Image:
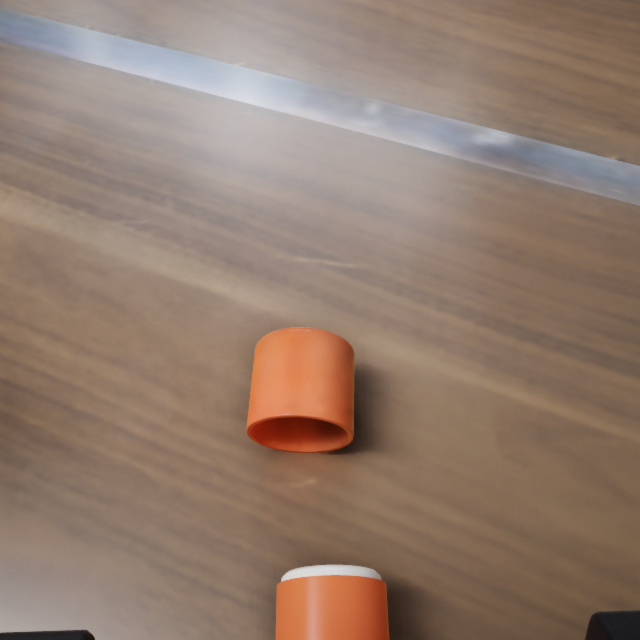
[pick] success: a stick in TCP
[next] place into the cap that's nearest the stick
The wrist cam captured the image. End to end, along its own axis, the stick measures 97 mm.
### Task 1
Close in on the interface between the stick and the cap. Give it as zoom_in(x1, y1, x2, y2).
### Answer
zoom_in(130, 300, 470, 640)
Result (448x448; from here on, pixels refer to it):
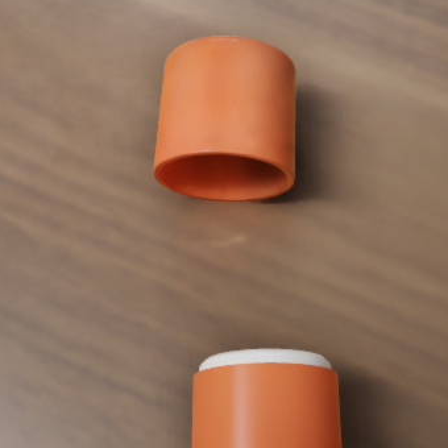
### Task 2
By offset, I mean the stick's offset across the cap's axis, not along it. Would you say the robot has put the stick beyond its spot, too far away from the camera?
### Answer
No
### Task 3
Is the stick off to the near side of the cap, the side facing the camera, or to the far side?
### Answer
near
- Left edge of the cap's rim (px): (159, 175)
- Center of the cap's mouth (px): (223, 178)
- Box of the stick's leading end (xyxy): [199, 347, 330, 373]
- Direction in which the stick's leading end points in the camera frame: [-0.01, -0.85, 0.52]
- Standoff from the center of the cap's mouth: 33.2 mm
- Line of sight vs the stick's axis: 79°
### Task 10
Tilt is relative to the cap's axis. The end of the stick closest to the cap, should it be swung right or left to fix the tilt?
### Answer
It should be swung right.
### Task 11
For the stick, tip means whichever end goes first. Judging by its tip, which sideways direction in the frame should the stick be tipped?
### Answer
Right
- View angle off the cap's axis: 70°
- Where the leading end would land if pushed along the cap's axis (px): (271, 179)
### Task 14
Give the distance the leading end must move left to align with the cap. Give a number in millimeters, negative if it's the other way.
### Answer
9.1
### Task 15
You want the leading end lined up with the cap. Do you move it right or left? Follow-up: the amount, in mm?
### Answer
Left, 9.1 mm
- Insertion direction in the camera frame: [0.04, -0.86, 0.50]
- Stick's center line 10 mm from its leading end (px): (266, 424)
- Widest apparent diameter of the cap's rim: 129 px
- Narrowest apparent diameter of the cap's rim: 45 px
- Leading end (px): (265, 361)
